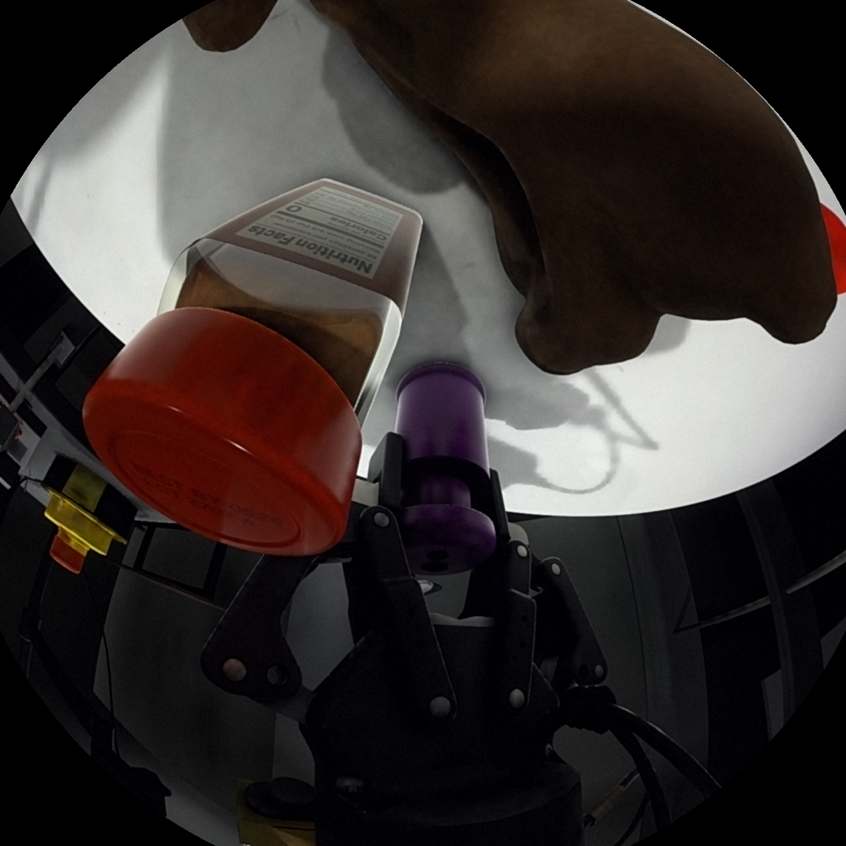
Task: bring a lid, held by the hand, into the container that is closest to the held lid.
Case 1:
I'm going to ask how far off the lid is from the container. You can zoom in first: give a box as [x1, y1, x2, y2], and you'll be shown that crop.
[360, 410, 550, 600]
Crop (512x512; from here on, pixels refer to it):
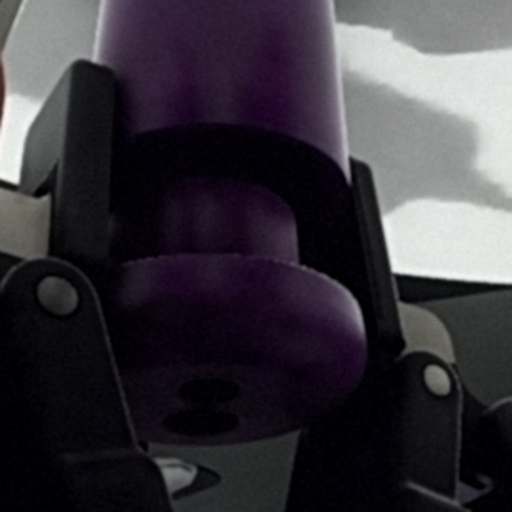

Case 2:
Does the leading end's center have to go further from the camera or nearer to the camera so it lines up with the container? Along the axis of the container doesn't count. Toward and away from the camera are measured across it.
nearer

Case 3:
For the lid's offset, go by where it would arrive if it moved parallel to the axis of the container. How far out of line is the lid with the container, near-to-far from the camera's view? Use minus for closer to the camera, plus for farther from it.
+2.3 mm

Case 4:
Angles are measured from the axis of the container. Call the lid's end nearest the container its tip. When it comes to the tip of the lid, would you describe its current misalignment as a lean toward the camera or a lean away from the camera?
Away

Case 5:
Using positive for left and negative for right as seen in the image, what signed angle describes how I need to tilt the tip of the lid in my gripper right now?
-2°

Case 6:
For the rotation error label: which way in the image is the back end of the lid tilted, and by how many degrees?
Right, 2°
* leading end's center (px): (201, 229)
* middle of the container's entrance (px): (213, 202)
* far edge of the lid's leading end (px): (201, 274)
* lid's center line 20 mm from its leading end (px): (203, 345)
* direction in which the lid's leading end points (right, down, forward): [0.01, -0.71, 0.70]
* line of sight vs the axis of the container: 60°
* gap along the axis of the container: 3.7 mm
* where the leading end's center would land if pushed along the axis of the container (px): (202, 209)
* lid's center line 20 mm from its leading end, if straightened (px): (197, 348)
